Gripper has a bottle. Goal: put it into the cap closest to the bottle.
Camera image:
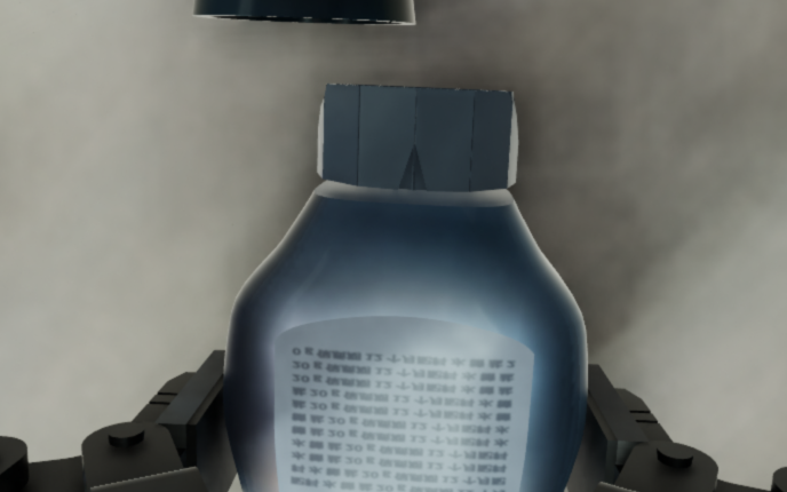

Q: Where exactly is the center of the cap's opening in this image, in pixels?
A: (307, 20)

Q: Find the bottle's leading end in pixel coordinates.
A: (420, 86)

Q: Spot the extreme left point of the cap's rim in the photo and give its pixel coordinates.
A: (210, 17)

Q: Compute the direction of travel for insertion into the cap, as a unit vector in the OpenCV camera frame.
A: [0.03, -0.97, -0.24]

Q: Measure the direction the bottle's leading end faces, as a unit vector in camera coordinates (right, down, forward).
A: [0.05, -0.98, -0.19]

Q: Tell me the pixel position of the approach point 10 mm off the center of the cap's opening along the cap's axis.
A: (308, 76)

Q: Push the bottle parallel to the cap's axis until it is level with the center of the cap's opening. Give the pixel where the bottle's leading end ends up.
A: (422, 22)

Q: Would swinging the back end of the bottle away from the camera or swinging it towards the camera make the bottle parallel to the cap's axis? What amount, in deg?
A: Away, 3.3°

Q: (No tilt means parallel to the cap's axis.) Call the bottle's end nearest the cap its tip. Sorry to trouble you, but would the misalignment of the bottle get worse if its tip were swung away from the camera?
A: Yes

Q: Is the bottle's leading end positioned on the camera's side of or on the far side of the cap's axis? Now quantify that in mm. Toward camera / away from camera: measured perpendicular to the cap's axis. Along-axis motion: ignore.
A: Unclear from this view: somewhere between 17.0 mm to the camera's side and 5.0 mm to the camera's side. A closer look or another angle would help.
